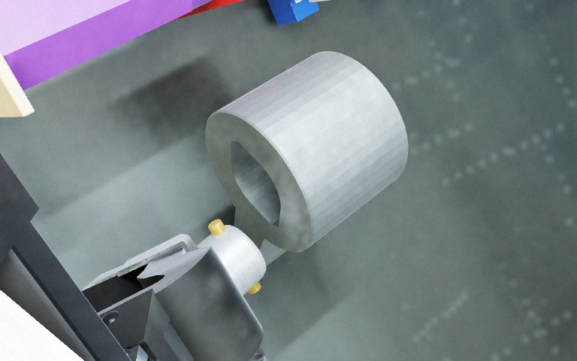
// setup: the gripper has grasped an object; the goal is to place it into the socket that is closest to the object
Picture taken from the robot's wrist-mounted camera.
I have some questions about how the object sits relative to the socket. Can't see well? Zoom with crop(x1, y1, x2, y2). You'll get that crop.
crop(100, 31, 430, 361)
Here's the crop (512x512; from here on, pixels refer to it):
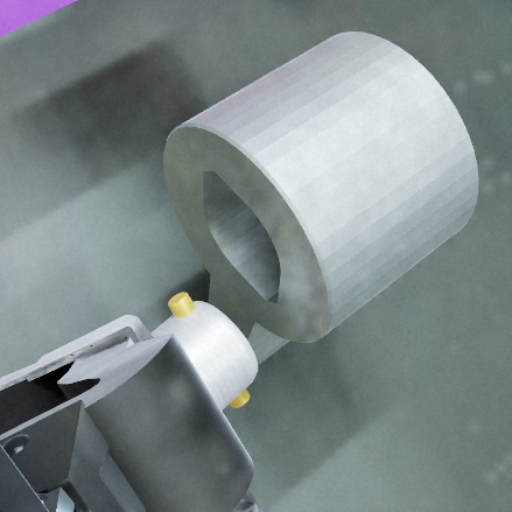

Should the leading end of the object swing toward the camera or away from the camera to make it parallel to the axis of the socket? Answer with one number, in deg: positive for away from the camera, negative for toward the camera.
0

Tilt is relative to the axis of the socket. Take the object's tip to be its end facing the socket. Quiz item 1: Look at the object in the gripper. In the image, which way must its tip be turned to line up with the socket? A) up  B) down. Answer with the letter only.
B

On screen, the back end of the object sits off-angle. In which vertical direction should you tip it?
Up

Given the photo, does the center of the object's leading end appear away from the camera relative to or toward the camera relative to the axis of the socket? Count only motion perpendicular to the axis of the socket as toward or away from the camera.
Away
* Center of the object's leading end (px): [225, 337]
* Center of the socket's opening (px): [240, 238]
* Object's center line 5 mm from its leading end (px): [206, 354]
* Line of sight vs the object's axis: 70°
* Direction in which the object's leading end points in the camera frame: [0.68, -0.57, 0.46]

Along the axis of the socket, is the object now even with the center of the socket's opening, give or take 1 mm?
No
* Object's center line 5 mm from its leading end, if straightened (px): [204, 352]
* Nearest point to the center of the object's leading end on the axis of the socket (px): [202, 264]
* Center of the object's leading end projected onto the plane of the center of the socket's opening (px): [260, 311]
